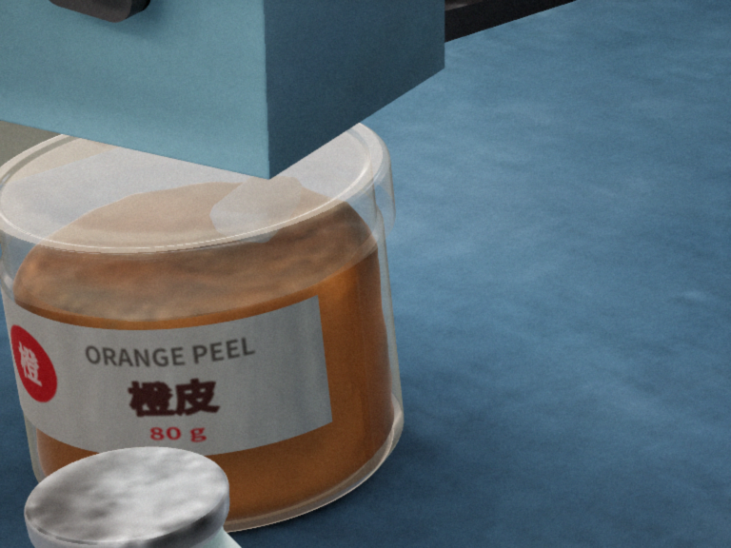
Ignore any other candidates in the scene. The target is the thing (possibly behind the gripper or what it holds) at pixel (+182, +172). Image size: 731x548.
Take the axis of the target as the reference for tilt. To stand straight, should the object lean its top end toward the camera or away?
away
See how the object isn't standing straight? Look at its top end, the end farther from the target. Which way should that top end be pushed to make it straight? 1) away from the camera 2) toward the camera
1
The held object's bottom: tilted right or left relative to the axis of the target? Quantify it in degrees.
Left, 5°
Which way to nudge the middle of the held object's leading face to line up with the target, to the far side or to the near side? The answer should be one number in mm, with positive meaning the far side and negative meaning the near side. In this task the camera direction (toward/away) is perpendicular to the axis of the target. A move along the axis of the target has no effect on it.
-14
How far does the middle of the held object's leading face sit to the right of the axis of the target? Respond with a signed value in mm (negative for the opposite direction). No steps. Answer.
10
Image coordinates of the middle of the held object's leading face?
x=219, y=92
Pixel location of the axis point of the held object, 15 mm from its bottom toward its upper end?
x=216, y=24
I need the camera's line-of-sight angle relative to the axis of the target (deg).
70°
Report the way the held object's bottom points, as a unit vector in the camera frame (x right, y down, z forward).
[0.01, 0.91, 0.42]
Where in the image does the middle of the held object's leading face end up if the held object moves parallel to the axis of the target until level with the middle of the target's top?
x=225, y=144
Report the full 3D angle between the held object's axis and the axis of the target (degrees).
5°
